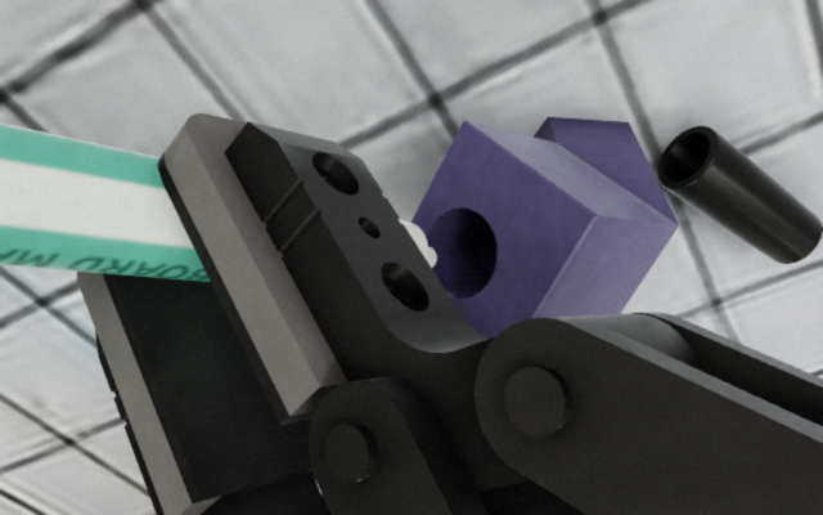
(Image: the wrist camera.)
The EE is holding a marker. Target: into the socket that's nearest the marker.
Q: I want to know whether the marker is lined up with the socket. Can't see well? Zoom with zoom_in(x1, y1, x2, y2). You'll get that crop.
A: zoom_in(380, 180, 540, 340)
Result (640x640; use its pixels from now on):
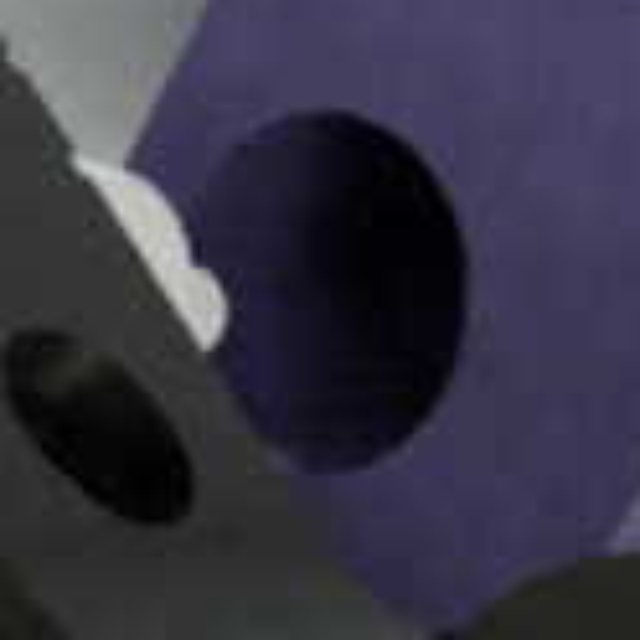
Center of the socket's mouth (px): (315,293)
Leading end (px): (217,317)
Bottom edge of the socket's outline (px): (310,476)
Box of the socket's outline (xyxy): [174, 111, 466, 476]
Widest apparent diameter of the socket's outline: 365 px
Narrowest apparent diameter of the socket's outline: 290 px
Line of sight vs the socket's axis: 37°
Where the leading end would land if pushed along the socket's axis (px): (246,317)
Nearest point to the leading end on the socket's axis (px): (285,292)
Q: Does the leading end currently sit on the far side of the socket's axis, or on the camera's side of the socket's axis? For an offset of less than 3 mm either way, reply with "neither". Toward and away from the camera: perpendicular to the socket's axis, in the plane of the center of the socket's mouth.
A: Far side
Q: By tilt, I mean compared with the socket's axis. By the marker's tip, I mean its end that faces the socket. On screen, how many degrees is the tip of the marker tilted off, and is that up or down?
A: 4°, down
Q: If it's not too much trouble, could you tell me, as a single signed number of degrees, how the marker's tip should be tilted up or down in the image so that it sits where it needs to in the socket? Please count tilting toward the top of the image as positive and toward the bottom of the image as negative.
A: +4°
